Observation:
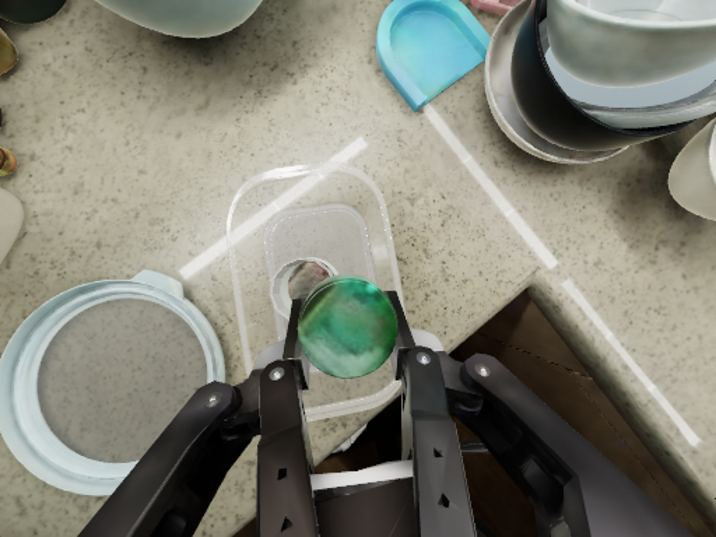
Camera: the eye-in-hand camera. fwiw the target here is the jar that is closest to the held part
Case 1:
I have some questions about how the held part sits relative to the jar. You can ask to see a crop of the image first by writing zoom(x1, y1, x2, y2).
zoom(220, 170, 460, 410)
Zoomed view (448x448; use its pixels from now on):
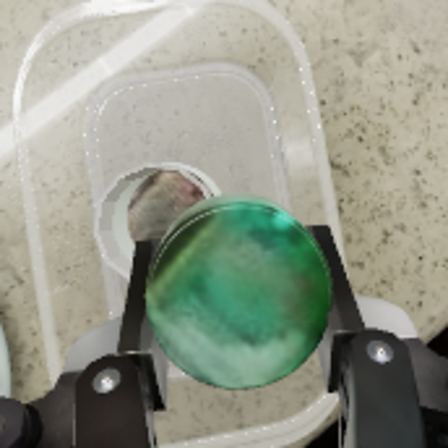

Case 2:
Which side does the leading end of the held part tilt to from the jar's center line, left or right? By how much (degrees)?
1.5° left

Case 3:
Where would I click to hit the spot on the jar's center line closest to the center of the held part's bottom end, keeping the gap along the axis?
(143, 227)

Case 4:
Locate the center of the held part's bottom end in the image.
(237, 275)

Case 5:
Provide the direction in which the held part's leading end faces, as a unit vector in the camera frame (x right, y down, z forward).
[-0.08, -0.08, 0.99]

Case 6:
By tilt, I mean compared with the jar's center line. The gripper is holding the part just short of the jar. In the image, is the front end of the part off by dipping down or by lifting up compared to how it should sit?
up

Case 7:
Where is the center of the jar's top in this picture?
(155, 223)

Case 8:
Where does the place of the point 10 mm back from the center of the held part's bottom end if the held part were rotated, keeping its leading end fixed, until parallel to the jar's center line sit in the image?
(238, 282)

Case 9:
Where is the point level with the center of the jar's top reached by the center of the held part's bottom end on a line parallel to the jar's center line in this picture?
(237, 265)

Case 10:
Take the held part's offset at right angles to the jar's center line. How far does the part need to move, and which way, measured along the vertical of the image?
12 mm toward the top
